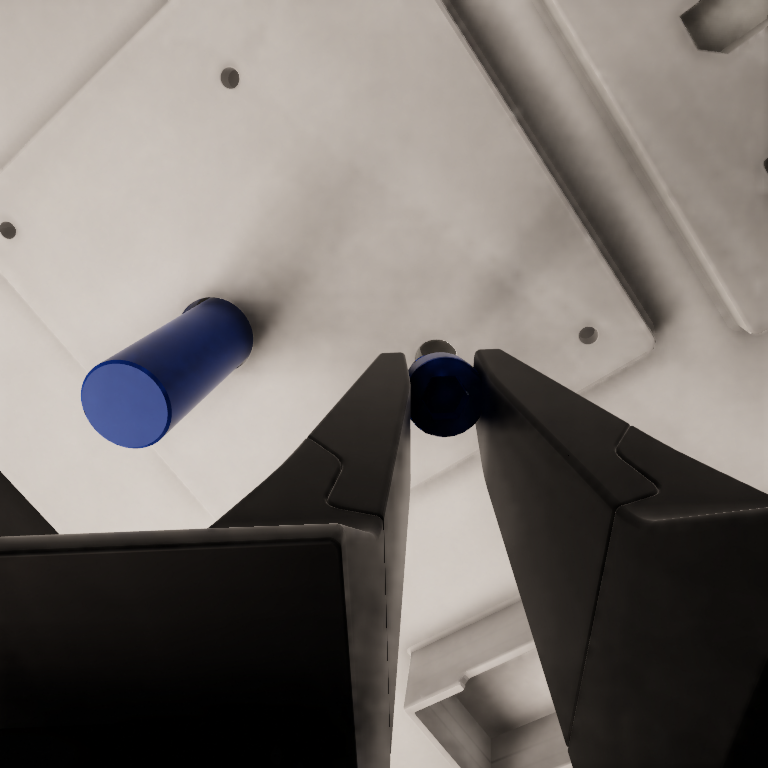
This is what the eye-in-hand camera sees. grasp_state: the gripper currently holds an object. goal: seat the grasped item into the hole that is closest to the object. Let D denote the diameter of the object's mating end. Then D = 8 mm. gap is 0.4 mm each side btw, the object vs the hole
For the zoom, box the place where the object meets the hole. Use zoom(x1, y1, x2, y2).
zoom(340, 280, 530, 470)
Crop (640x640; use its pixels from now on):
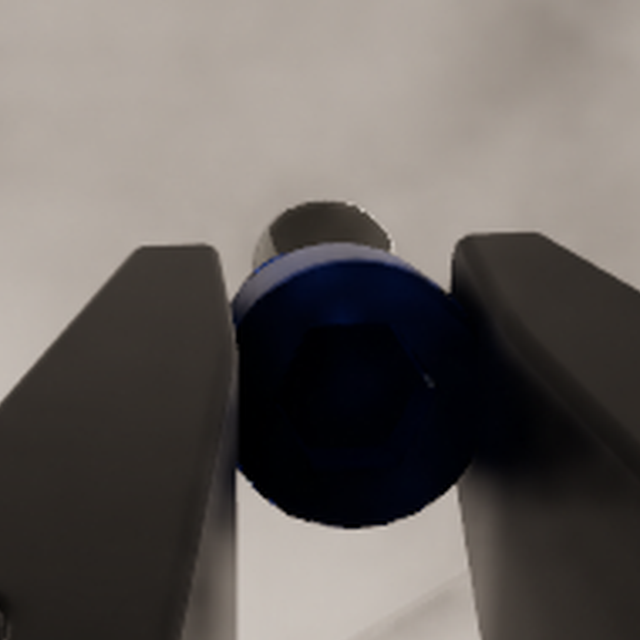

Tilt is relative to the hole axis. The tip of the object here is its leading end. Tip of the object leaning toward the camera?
No

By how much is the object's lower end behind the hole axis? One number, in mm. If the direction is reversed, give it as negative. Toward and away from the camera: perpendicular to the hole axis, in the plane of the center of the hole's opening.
-1.5
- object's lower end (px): (299, 319)
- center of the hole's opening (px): (325, 268)
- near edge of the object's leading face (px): (312, 251)
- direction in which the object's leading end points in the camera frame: [-0.02, -0.14, 0.99]
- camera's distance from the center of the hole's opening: 14.4 cm
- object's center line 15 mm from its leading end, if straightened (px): (277, 417)
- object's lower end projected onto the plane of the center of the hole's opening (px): (317, 243)
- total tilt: 16°
